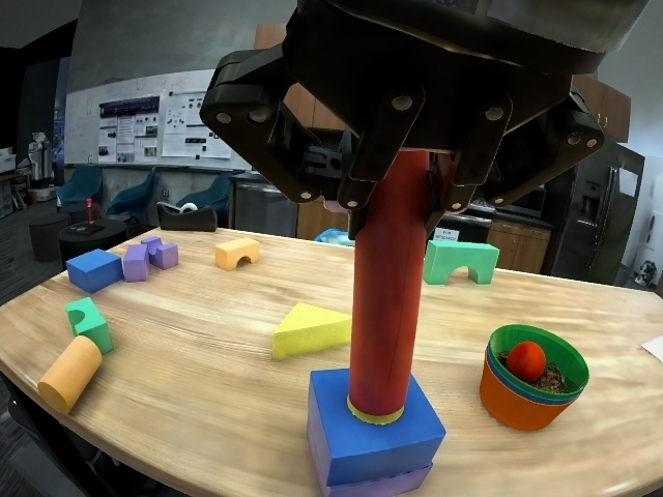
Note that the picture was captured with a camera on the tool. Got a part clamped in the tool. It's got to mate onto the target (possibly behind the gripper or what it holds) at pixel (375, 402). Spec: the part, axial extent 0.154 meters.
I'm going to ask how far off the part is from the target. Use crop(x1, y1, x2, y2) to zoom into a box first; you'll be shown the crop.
crop(240, 190, 540, 490)
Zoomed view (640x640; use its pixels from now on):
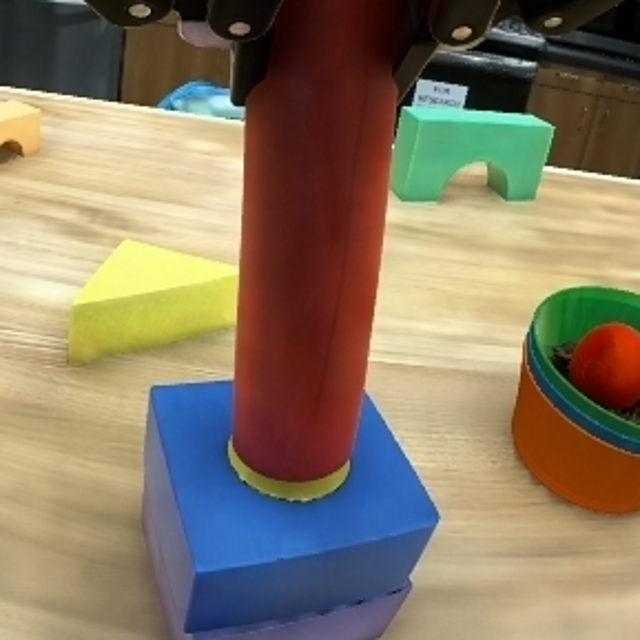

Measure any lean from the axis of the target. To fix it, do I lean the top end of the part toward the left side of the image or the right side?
Right side

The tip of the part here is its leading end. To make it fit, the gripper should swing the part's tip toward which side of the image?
Left

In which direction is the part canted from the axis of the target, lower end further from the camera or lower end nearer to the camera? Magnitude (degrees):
2.3° nearer
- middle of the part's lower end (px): [292, 441]
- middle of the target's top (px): [289, 452]
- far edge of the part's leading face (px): [302, 404]
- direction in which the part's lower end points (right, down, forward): [-0.01, 0.97, 0.26]
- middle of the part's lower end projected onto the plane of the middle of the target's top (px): [289, 453]
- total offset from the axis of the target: 0.3 mm
